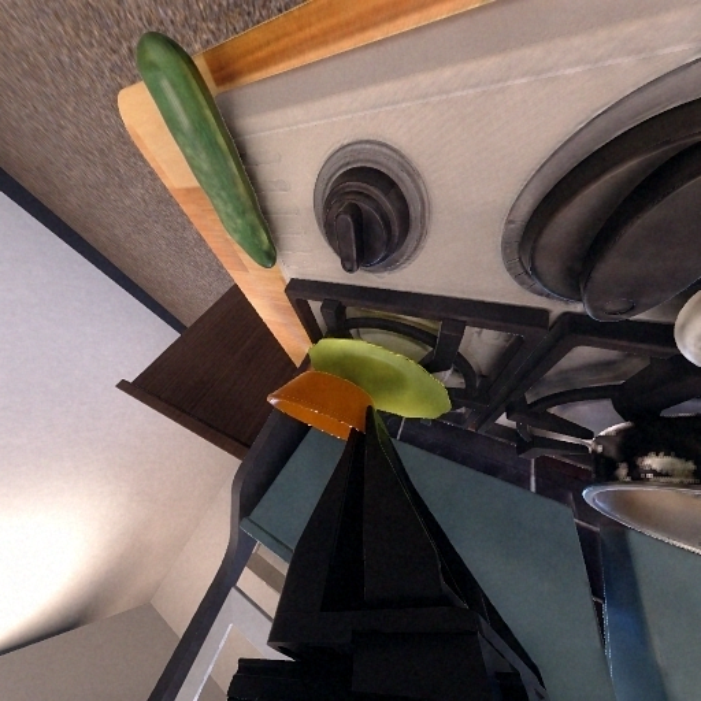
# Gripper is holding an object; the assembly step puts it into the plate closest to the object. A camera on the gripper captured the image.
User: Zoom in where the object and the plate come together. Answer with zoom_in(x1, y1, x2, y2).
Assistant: zoom_in(200, 230, 450, 480)
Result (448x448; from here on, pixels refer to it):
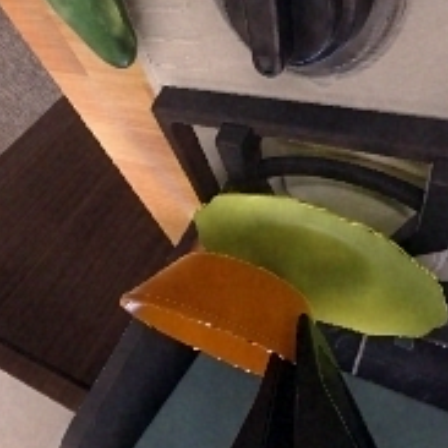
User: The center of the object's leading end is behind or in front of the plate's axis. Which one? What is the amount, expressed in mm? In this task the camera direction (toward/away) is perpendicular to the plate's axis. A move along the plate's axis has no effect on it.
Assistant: Hard to tell from this view: somewhere between 2.0 mm behind and 12.0 mm behind. A closer look or another angle would help.
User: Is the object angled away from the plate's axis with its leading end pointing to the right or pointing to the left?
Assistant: left
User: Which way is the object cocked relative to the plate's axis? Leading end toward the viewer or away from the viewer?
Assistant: toward
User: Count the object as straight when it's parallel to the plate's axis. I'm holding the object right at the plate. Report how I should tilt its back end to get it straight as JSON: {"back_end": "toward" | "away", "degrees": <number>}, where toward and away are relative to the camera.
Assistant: {"back_end": "toward", "degrees": 3}
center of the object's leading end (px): (247, 283)
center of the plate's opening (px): (309, 277)
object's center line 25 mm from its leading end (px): (222, 345)
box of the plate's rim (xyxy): [219, 214, 415, 327]
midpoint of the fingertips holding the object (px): (303, 329)
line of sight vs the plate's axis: 67 degrees
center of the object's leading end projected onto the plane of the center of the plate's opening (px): (258, 260)
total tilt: 4 degrees
